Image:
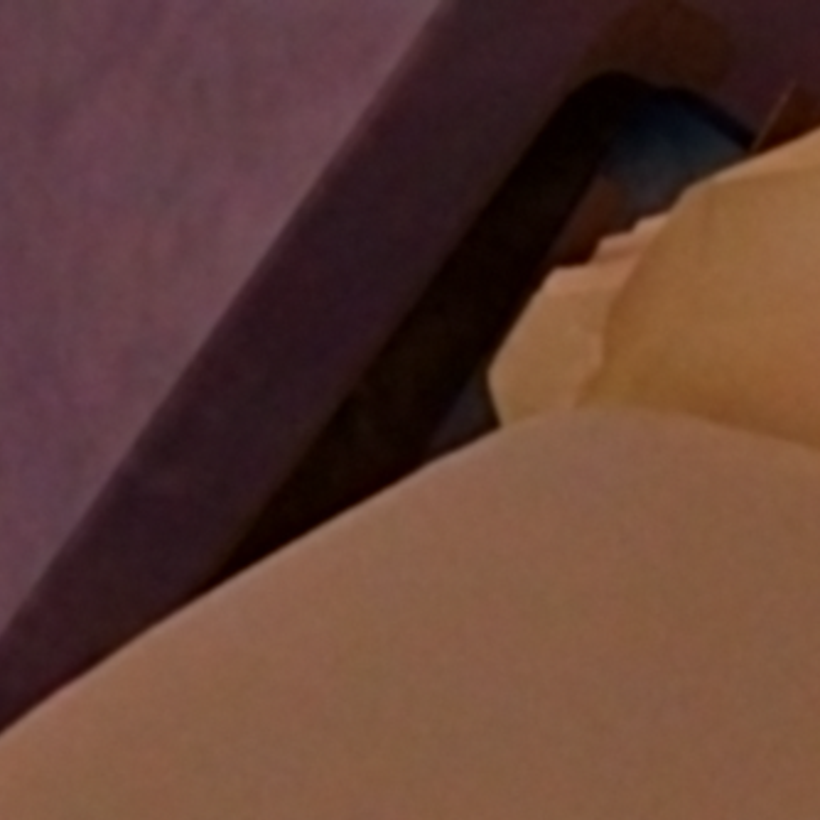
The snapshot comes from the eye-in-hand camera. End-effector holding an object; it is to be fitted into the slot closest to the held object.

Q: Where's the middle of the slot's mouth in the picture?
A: (393, 424)

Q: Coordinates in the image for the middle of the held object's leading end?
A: (453, 435)

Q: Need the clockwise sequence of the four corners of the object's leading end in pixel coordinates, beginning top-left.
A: (635, 73), (693, 94), (302, 736), (222, 764)

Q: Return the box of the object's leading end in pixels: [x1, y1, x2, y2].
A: [222, 73, 693, 764]

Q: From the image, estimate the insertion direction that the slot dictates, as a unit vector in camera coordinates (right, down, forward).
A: [-0.69, -0.68, 0.22]

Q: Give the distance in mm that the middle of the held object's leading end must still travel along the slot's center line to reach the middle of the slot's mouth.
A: 8.5 mm

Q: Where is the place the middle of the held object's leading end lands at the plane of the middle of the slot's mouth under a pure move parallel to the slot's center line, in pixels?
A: (396, 376)

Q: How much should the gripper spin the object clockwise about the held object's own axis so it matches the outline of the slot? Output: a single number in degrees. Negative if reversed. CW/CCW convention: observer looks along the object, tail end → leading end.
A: -1

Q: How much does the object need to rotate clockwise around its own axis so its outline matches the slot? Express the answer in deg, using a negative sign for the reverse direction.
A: -1

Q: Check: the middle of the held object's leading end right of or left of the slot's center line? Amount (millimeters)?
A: right, 3.5 mm

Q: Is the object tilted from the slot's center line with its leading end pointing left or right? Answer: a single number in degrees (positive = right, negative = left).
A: -8

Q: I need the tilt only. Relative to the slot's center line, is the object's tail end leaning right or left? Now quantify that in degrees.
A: right, 8°

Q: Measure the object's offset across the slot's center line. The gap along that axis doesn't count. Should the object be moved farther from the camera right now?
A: Yes

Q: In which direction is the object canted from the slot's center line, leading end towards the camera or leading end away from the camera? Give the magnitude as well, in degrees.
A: towards, 2°

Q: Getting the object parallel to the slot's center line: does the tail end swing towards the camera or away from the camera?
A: towards
